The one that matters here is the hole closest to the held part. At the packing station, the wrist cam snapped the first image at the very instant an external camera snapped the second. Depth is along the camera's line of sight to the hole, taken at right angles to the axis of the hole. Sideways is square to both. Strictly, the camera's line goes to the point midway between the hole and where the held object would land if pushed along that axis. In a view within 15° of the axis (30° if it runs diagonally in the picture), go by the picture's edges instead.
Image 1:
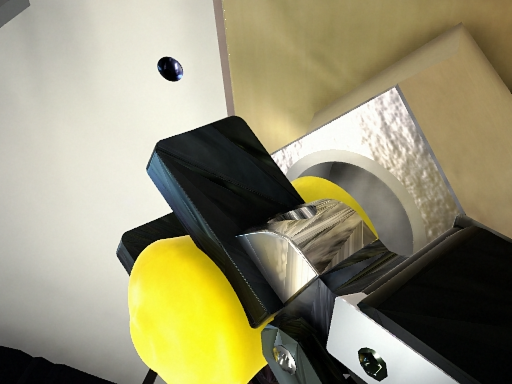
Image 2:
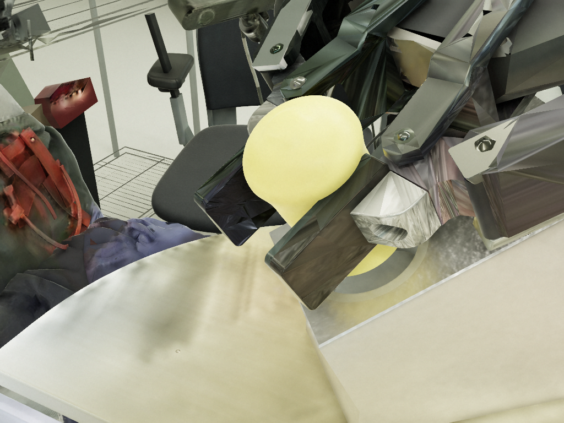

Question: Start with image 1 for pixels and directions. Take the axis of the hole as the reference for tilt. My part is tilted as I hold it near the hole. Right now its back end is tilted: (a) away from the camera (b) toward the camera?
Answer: a

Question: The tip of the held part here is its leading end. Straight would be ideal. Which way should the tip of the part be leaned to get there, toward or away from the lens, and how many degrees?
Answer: Away from the lens, 8°

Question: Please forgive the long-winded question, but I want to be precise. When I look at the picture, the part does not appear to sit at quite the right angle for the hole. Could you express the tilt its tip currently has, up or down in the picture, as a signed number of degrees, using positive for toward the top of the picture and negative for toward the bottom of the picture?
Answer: -8°
